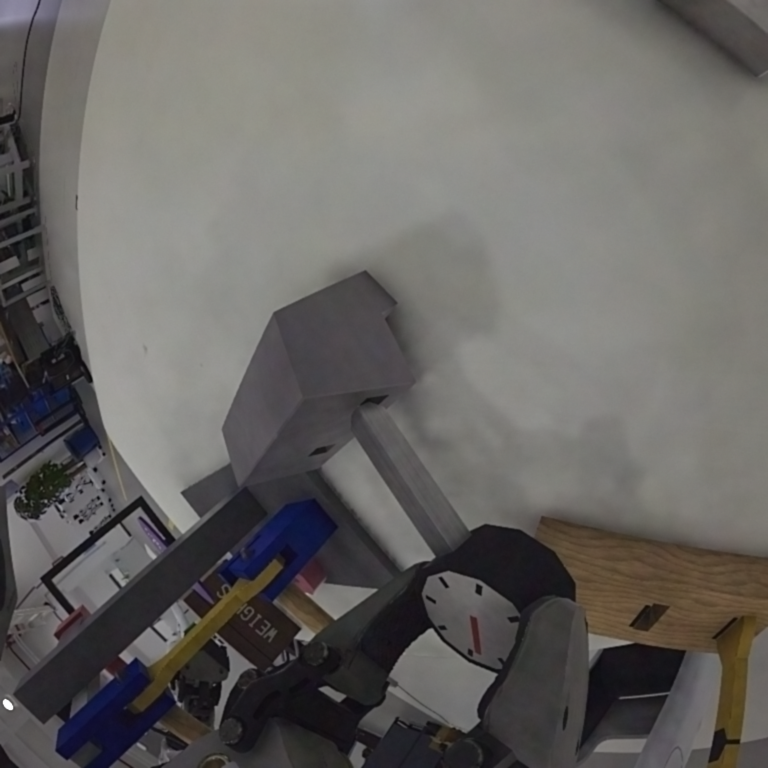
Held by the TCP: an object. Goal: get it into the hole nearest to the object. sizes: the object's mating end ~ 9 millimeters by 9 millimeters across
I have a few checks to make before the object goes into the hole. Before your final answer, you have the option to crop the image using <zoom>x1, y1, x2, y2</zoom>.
<zoom>290, 370, 440, 520</zoom>
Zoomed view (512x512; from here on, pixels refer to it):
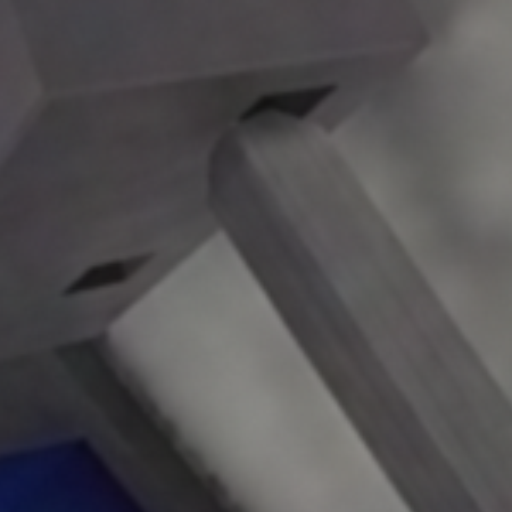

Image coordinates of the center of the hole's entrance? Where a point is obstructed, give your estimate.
(277, 113)

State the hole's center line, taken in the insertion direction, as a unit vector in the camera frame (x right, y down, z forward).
[-0.40, -0.86, 0.33]

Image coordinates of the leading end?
(239, 129)

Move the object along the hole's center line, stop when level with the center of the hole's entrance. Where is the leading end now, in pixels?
(227, 100)

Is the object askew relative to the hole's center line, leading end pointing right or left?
left

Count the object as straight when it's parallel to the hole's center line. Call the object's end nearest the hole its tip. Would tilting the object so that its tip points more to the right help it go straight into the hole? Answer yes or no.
yes

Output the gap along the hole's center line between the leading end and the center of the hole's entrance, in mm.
2.9 mm

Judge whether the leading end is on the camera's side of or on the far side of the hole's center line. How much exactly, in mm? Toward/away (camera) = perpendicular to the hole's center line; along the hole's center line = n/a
camera's side, 9.5 mm

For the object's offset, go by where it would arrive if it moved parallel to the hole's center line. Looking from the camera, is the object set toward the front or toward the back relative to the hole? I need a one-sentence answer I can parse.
It is set toward the front.

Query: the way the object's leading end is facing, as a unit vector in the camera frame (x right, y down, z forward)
[-0.55, -0.79, 0.28]

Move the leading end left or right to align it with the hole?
right

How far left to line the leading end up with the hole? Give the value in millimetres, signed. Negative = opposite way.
-3.8

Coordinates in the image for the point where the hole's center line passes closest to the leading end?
(289, 140)
